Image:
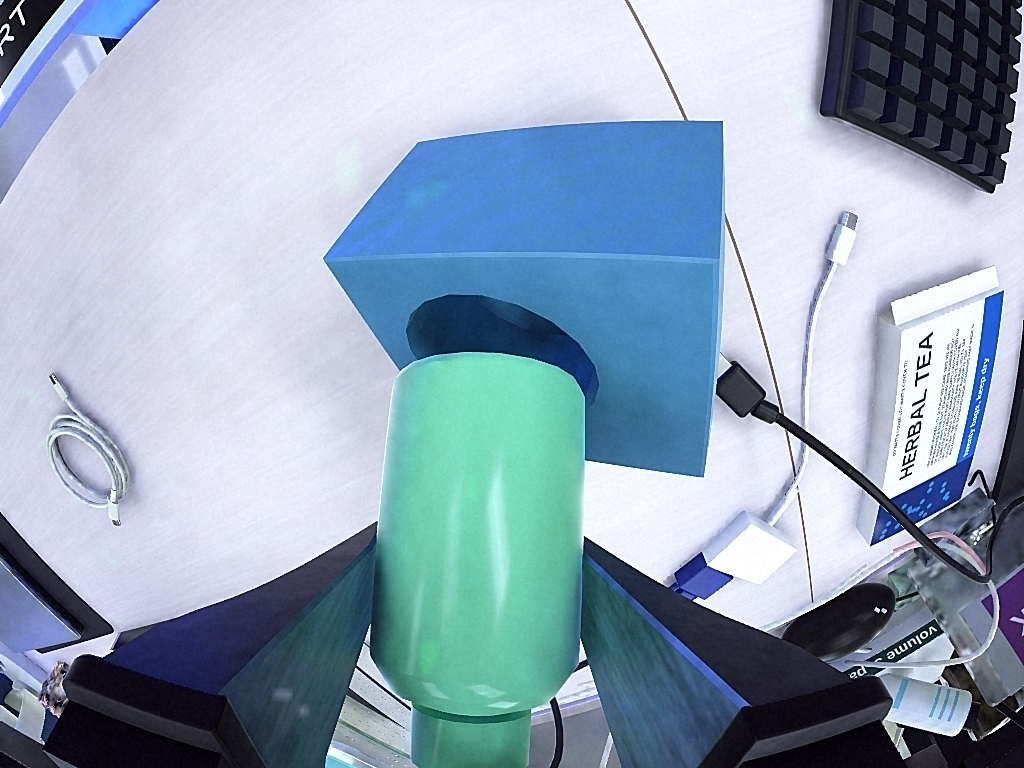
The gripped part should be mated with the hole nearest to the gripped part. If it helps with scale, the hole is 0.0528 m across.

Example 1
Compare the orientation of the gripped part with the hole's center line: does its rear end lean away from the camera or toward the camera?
away
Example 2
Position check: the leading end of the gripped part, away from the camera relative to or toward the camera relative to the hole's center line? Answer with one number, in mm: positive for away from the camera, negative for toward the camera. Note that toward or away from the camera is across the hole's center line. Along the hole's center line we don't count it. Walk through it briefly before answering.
Leading end at (488,388), hole at (499,366)
Gap along the axis ≈ 8.7 mm
Pushed straight in, it lands at (500,361)
Its miss has a component of 5.3 px toward the camera
Scale that way ≈ 2.03 px/mm
Offset = 5.3 / 2.03 = 2.6 mm
Answer: -2.6
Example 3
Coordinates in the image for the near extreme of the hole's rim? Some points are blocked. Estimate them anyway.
(524,307)
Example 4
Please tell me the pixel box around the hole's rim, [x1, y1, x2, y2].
[407, 294, 598, 421]
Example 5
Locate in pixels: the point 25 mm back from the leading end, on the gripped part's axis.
(482,488)
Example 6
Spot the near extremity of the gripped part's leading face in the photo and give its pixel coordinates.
(508,352)
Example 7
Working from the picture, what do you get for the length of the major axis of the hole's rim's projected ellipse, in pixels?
202
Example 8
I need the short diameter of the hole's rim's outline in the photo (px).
108
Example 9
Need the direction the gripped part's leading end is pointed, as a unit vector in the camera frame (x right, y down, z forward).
[0.04, -0.94, 0.34]
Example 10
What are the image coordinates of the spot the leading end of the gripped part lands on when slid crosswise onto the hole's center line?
(487,393)
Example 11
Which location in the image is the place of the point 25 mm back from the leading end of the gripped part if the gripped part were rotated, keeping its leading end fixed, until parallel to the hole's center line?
(451,477)
